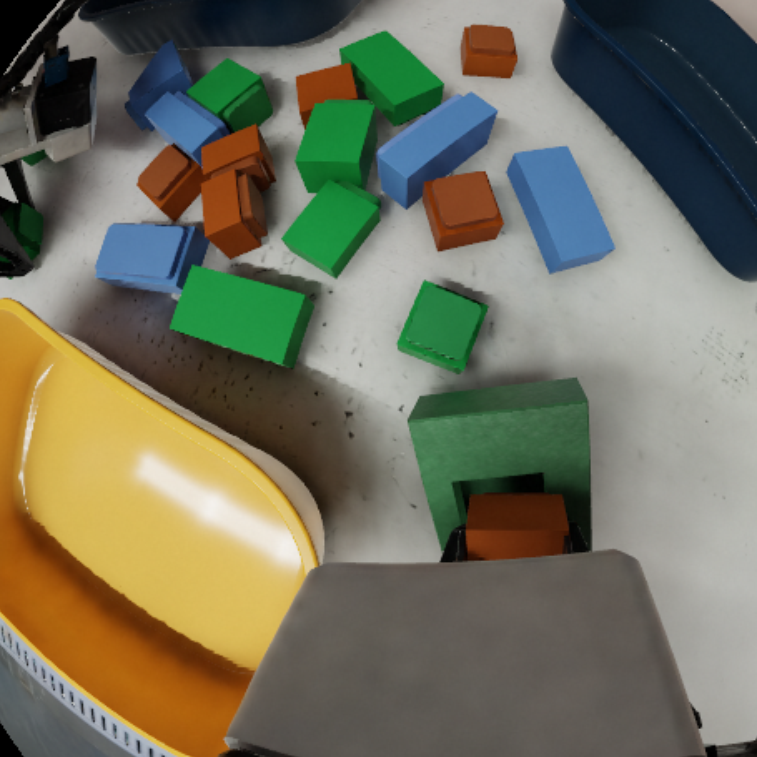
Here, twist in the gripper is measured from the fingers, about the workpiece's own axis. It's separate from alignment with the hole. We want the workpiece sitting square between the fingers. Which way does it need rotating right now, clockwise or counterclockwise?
It needs rotating counterclockwise, by 5°.

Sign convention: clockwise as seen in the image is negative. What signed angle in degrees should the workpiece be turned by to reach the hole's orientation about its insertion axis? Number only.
7

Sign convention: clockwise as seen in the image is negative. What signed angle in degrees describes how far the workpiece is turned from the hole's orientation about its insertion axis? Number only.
-7

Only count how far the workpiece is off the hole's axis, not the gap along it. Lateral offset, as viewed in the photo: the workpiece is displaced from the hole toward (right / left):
Right

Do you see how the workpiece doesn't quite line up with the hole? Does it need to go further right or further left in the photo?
It needs to go further left.
